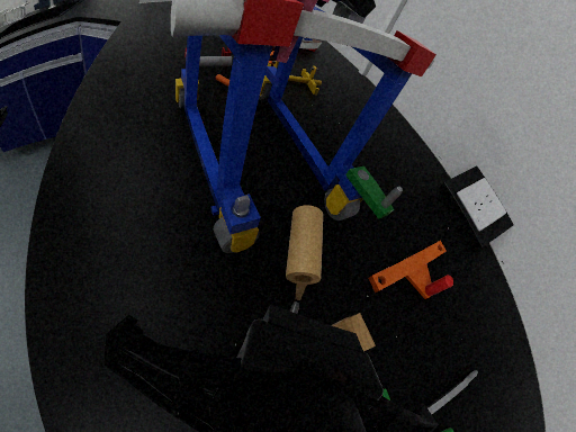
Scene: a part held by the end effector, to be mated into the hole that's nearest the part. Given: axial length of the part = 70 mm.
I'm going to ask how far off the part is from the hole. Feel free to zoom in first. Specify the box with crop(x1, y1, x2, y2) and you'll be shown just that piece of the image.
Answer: crop(260, 250, 380, 370)
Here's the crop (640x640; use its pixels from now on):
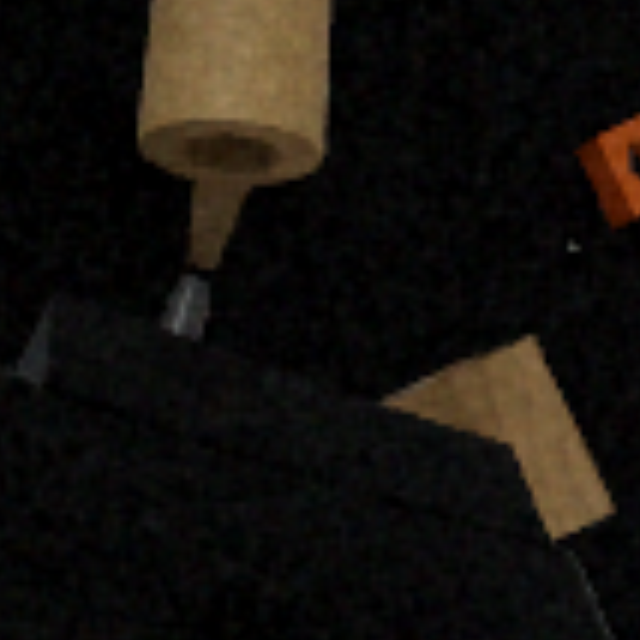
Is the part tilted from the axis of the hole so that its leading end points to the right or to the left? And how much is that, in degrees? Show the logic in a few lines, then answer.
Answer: Leading end at (195, 280)
10 mm back along its center line: (175, 343)
If it were straight, that would be at (189, 346)
The difference has a component of 14.4 px to the left
At about 7.05 px/mm, that's 14.4 / 7.05 = 2.0 mm
Its rear end leans asin(2.0 / 10) = 12° that way, so its leading end points to the right
=> right, 12°
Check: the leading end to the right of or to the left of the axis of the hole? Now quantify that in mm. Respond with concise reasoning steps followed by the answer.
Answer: Leading end at (195, 280), hole at (229, 153)
Gap along the axis ≈ 18.0 mm
Pushed straight in, it lands at (206, 165)
Its miss has a component of 22.5 px to the left
Scale that way ≈ 6.77 px/mm
Offset = 22.5 / 6.77 = 3.3 mm
=> left, 3.3 mm
